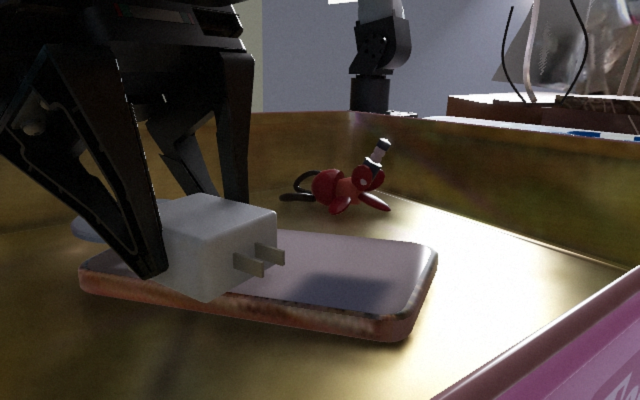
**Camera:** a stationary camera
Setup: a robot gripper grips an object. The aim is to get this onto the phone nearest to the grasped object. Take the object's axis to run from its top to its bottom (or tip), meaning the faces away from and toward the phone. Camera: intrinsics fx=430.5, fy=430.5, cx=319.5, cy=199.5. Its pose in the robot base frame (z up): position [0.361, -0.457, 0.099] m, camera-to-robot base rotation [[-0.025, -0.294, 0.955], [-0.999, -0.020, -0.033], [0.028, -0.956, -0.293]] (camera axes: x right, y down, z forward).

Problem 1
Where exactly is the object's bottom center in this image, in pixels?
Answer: (204, 267)

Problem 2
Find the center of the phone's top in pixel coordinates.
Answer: (269, 255)

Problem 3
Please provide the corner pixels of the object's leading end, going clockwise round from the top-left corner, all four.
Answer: (126, 271), (203, 239), (279, 264), (205, 306)

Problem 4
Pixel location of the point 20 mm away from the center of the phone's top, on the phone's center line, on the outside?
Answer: (269, 214)

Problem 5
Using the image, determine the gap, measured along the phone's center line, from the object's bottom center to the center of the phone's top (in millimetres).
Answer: 2.1

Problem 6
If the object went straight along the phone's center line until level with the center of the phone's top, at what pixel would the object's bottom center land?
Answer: (204, 272)

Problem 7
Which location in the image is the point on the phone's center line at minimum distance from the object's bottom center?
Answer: (269, 250)

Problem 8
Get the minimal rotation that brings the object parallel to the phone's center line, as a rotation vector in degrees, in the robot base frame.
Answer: [1, 0, 0]

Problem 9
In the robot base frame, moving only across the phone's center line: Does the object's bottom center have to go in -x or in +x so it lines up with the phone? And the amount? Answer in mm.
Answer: 18.7 mm +x

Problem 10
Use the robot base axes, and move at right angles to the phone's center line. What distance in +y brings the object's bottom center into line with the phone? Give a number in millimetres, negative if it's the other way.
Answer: -26.0

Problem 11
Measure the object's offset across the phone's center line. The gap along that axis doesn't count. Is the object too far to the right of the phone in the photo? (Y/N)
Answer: N

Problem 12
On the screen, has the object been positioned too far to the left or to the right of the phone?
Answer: It has been positioned too far to the left.

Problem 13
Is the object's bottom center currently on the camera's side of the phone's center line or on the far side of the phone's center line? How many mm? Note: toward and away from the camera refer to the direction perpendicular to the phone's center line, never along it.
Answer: 14.2 mm to the camera's side

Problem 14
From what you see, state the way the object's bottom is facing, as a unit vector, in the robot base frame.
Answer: [0.01, -0.01, -1.00]

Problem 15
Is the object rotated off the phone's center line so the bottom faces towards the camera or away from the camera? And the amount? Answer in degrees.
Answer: 0°
